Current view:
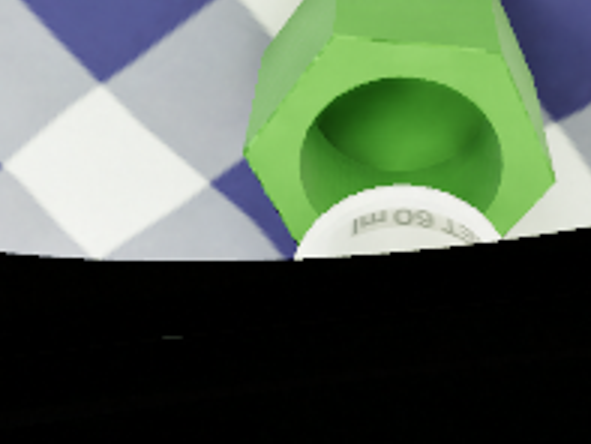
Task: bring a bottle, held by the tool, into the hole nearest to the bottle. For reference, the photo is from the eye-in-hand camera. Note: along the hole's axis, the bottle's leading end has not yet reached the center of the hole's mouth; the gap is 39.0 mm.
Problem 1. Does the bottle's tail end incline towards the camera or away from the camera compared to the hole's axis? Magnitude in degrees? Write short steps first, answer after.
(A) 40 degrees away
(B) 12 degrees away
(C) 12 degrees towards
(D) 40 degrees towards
If it were straight, the bottle would be seen about 37° from end-on
It's seen about 25° from end-on
Its tail end leans 37 - 25 = 12° towards the camera, so its leading end points away from the camera
Answer: C
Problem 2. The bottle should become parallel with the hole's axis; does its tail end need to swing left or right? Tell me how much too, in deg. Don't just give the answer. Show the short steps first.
Leading end at (401, 290)
10 mm back along its center line: (402, 312)
If it were straight, that would be at (402, 322)
The difference has a component of 0.3 px right
At about 5.29 px/mm, that's 0.3 / 5.29 = 0.1 mm
Its tail end leans asin(0.1 / 10) = 1° that way, so its leading end points left
Answer: Left, 1 degree
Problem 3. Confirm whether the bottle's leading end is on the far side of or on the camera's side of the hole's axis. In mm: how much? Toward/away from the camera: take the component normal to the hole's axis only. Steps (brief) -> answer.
Leading end at (401, 290), hole at (401, 167)
Gap along the axis ≈ 39.0 mm
Pushed straight in, it lands at (399, 185)
Its miss has a component of 18.2 px away from the camera
Scale that way ≈ 3.82 px/mm
Offset = 18.2 / 3.82 = 4.8 mm
Answer: Far side, 4.8 mm
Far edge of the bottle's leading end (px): (403, 389)
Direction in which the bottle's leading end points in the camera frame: [-0.01, -0.49, 0.87]
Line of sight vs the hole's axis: 31 degrees
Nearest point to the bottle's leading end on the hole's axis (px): (403, 271)
